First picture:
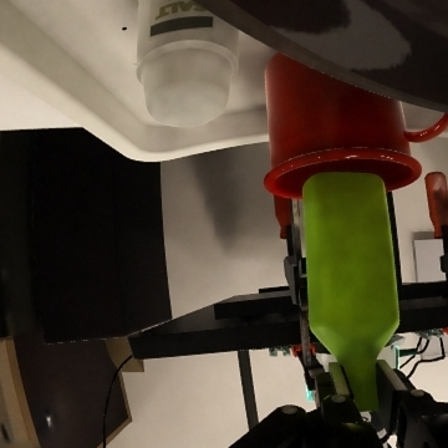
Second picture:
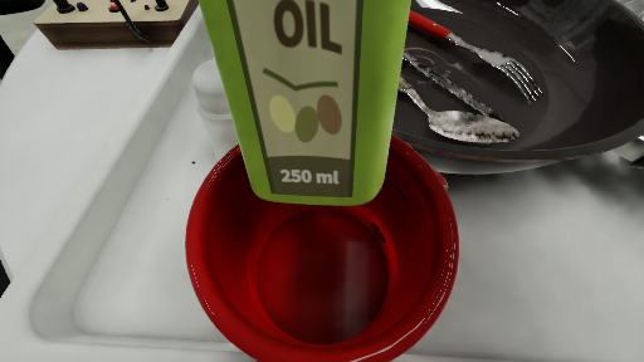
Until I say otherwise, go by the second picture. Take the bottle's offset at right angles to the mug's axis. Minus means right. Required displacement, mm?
-1.4 mm

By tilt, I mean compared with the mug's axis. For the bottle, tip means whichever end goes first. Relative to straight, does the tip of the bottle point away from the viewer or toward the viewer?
toward

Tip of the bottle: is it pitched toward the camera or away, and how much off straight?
Toward, 16°

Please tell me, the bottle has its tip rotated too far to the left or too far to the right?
Too far to the right.

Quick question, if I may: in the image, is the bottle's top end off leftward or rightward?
It is off 2° leftward.

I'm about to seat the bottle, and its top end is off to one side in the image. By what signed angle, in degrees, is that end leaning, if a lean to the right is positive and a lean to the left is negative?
-2°

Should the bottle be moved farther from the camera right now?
No

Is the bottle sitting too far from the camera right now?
Yes

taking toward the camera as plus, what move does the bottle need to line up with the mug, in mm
+10.9 mm
